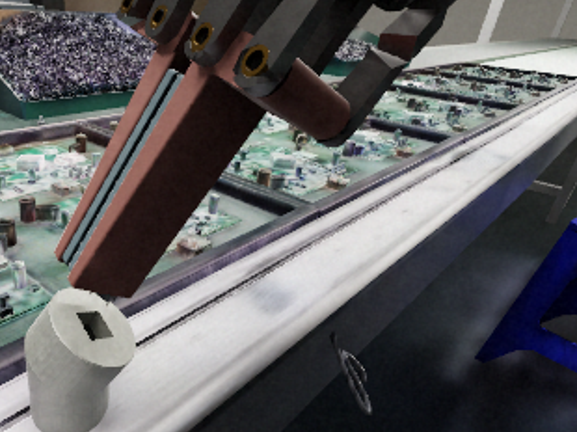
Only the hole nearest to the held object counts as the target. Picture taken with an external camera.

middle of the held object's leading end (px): [102, 297]
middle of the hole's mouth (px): [95, 324]
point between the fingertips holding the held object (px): [97, 267]
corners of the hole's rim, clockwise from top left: [75, 312], [98, 310], [114, 336], [91, 340]
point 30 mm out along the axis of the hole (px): [152, 256]
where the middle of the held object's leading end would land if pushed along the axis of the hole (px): [91, 310]
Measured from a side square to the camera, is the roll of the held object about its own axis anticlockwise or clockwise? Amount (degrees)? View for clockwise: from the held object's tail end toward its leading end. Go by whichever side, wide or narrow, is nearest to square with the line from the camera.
Hard to tell from this view: probably between 38° clockwise and 5° clockwise. A closer look or another angle would help.
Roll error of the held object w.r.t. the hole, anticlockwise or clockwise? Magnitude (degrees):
Unclear from this view: probably between 16° anticlockwise and 49° anticlockwise. A closer look or another angle would help.
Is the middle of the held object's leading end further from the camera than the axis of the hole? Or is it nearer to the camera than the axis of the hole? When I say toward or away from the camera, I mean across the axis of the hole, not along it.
further
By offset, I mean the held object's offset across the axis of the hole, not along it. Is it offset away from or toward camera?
Away
